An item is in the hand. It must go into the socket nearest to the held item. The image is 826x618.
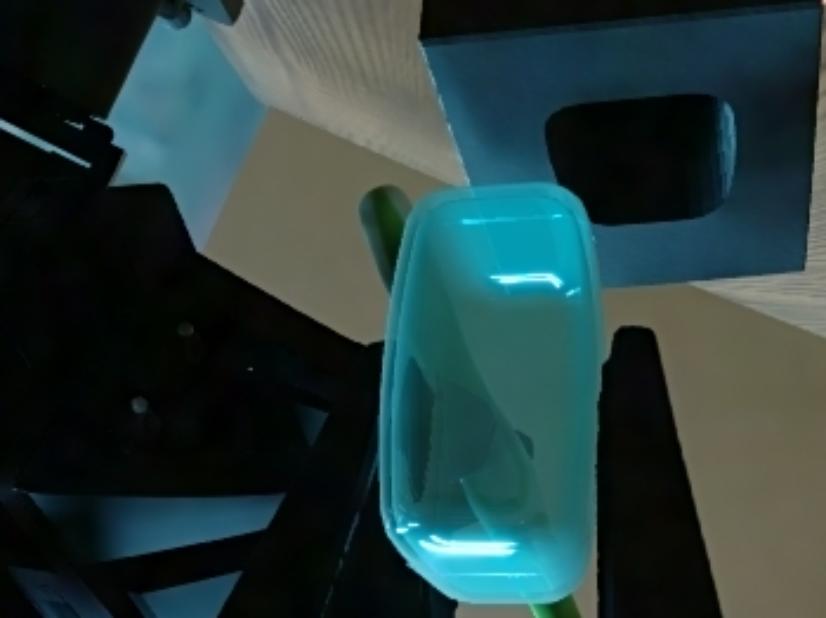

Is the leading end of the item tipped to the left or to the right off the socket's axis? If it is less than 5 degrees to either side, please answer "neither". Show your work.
Leading end at (511, 233)
30 mm back along its center line: (497, 518)
If it were straight, that would be at (501, 520)
The difference has a component of 4.4 px to the left
At about 11.53 px/mm, that's 4.4 / 11.53 = 0.4 mm
Its tail end leans asin(0.4 / 30) = 1° that way, so its leading end points to the right
=> neither

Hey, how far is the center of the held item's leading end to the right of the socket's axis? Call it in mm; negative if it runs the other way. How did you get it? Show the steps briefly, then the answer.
Leading end at (511, 233), socket at (644, 165)
Gap along the axis ≈ 11.0 mm
Pushed straight in, it lands at (514, 145)
Its miss has a component of 130.0 px to the left
Scale that way ≈ 9.33 px/mm
Offset = 130.0 / 9.33 = 13.9 mm
=> -13.9

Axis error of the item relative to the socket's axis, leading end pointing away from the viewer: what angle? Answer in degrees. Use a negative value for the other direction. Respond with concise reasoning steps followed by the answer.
Leading end at (511, 233)
30 mm back along its center line: (497, 518)
If it were straight, that would be at (501, 520)
The difference has a component of 2.3 px toward the viewer
At about 3.48 px/mm, that's 2.3 / 3.48 = 0.7 mm
Its tail end leans asin(0.7 / 30) = 1° that way, so its leading end points away from the viewer
=> +1

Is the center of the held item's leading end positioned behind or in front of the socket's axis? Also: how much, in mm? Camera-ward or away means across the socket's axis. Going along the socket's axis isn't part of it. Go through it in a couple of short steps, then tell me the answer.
Leading end at (511, 233), socket at (644, 165)
Gap along the axis ≈ 11.0 mm
Pushed straight in, it lands at (514, 145)
Its miss has a component of 22.1 px toward the viewer
Scale that way ≈ 5.47 px/mm
Offset = 22.1 / 5.47 = 4.0 mm
=> in front, 4.0 mm

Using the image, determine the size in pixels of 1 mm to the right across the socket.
9.2
